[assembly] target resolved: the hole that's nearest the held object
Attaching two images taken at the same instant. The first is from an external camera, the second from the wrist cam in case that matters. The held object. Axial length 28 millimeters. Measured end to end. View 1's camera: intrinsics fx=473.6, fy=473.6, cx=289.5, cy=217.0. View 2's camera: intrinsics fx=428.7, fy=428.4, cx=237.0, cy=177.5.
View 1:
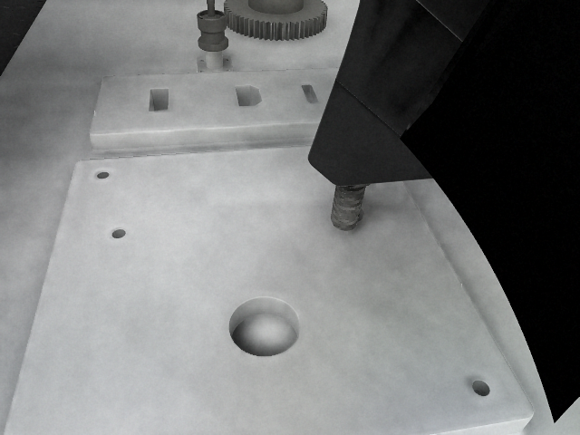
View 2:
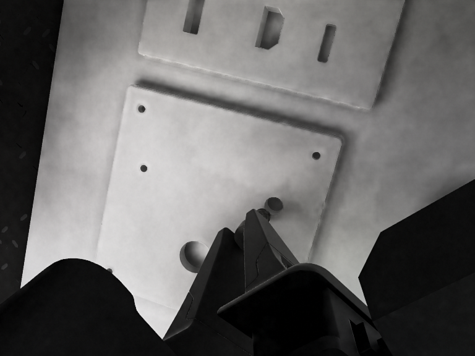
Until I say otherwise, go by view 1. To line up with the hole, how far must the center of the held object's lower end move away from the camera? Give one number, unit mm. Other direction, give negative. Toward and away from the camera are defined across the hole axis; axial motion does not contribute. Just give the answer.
6.7
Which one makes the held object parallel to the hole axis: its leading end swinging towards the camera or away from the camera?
Towards
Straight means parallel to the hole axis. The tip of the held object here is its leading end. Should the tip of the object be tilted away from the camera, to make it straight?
No
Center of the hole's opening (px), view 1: [349, 212]
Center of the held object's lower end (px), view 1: [343, 220]
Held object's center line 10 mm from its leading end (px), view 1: [348, 197]
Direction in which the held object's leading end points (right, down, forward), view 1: [-0.04, 0.66, 0.75]
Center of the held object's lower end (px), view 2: [262, 215]
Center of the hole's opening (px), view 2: [273, 206]
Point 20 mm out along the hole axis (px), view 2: [267, 215]
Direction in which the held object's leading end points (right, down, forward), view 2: [0.27, -0.26, 0.93]
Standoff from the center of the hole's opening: 2.2 mm
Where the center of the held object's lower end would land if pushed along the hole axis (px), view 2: [263, 214]
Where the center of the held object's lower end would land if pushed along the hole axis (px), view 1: [343, 225]
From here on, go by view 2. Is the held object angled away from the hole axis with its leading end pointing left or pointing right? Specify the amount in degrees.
2.9° right
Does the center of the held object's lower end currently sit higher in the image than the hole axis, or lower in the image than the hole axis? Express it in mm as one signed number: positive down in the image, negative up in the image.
4.7
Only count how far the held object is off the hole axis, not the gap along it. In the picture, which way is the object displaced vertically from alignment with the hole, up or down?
Down
